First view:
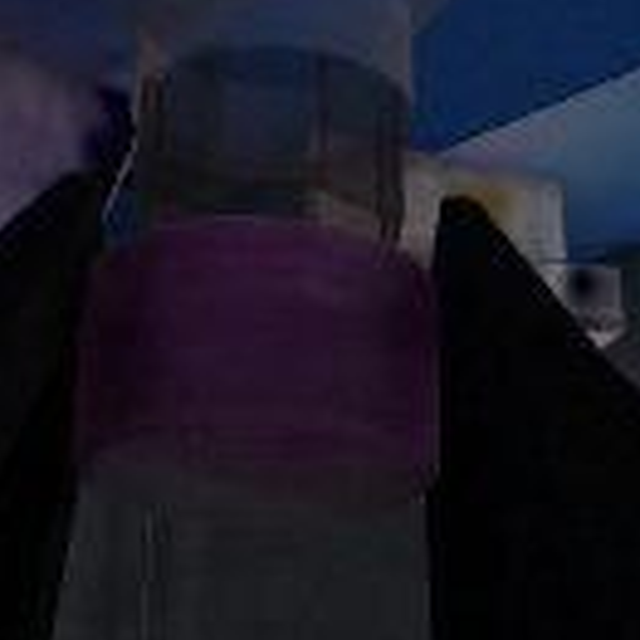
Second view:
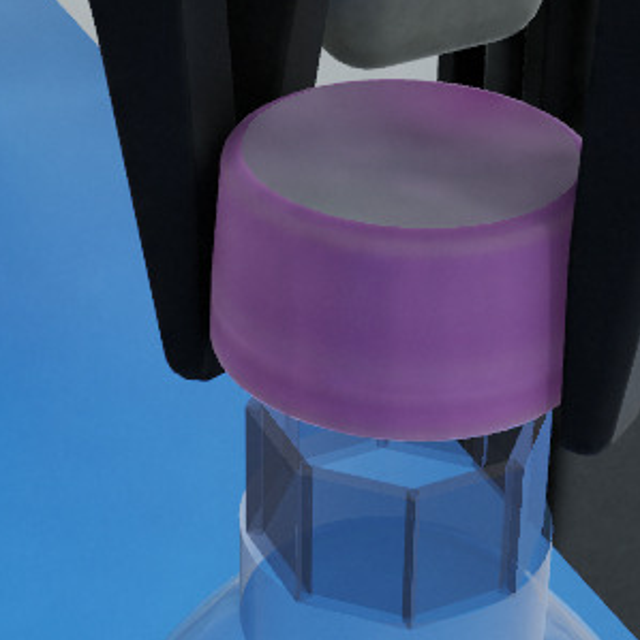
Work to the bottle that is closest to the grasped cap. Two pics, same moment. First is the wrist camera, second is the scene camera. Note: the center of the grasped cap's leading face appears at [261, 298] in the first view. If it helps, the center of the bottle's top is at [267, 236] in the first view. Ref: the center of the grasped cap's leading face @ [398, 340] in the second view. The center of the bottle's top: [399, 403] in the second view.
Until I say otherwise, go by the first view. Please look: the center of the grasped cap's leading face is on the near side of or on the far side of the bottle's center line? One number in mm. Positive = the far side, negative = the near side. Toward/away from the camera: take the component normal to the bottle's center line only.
-0.3
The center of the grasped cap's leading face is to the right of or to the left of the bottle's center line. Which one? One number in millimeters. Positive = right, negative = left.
-0.3
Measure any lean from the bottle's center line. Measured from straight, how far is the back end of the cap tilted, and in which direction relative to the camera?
5°, toward the camera
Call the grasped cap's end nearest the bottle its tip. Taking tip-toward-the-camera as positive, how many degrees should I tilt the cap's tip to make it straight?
5 degrees
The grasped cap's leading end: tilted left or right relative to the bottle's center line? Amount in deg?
0°
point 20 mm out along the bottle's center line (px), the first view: [260, 456]
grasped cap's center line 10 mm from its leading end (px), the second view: [405, 230]
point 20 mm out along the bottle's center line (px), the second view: [406, 193]
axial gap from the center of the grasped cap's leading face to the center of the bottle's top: 6.0 mm
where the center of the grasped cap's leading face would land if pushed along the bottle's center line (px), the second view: [396, 400]
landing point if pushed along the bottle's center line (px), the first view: [263, 234]
